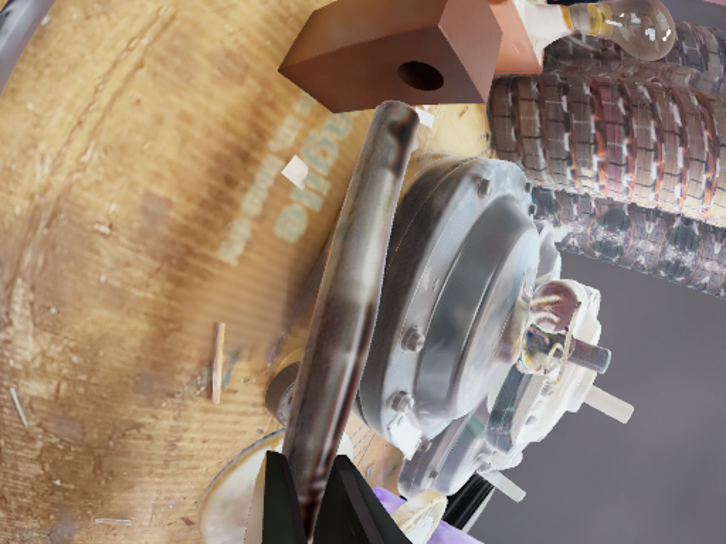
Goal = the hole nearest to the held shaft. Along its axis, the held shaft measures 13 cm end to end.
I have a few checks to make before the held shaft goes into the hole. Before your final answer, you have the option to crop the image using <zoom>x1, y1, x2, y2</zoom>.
<zoom>270, 20, 550, 300</zoom>
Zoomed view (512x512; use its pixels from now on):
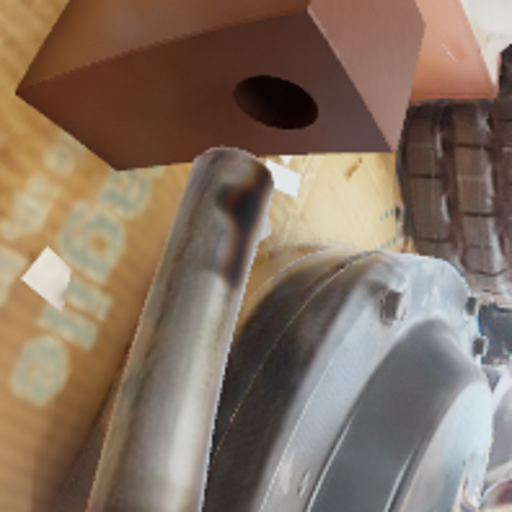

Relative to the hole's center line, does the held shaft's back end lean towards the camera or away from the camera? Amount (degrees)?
Towards, 10°

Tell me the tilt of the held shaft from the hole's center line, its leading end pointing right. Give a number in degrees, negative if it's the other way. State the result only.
-5

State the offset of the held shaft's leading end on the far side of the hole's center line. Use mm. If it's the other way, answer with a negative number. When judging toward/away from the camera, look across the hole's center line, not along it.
-1
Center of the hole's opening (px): [275, 103]
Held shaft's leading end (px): [235, 166]
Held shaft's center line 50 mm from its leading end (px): [161, 457]
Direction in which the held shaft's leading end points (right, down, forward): [0.24, -0.96, 0.18]
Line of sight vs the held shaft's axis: 51°
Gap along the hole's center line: 16 mm
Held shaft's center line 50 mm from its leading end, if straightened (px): [129, 453]
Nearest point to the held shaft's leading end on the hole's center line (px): [249, 173]
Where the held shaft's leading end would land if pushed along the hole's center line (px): [261, 97]
